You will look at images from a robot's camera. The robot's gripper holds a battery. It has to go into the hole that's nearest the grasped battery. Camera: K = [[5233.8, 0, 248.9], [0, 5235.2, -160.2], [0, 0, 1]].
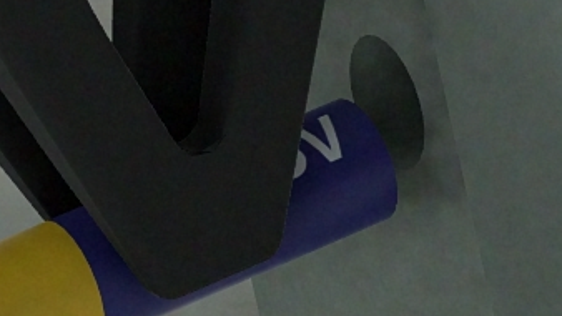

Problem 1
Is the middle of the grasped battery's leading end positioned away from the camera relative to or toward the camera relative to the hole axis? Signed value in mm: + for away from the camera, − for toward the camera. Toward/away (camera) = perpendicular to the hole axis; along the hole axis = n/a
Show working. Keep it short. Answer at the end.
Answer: Leading end at (363, 158), hole at (386, 102)
Gap along the axis ≈ 4.1 mm
Pushed straight in, it lands at (396, 147)
Its miss has a component of 4.6 px away from the camera
Scale that way ≈ 4.29 px/mm
Offset = 4.6 / 4.29 = 1.1 mm
Answer: 1.1
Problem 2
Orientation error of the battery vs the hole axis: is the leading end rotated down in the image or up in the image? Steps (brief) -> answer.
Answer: Leading end at (363, 158)
30 mm back along its center line: (117, 263)
If it were straight, that would be at (113, 243)
The difference has a component of 20.0 px down in the image
At about 9.86 px/mm, that's 20.0 / 9.86 = 2.0 mm
Its rear end leans asin(2.0 / 30) = 4° that way, so its leading end points up in the image
Answer: up
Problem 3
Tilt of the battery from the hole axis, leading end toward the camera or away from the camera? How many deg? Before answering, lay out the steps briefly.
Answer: Leading end at (363, 158)
30 mm back along its center line: (117, 263)
If it were straight, that would be at (113, 243)
The difference has a component of 2.3 px away from the camera
At about 3.89 px/mm, that's 2.3 / 3.89 = 0.6 mm
Its rear end leans asin(0.6 / 30) = 1° that way, so its leading end points toward the camera
Answer: toward, 1°
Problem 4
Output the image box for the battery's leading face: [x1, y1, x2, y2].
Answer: [328, 97, 400, 219]
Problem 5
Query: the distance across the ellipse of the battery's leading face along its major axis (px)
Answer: 130 px
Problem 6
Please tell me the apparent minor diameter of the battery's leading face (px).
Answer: 55 px
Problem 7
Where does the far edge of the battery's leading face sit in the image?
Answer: (337, 166)
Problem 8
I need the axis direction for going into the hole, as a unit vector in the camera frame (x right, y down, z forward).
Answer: [0.86, -0.26, 0.44]
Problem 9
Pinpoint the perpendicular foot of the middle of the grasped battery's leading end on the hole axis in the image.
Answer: (353, 113)
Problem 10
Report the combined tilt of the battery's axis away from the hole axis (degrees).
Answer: 4°
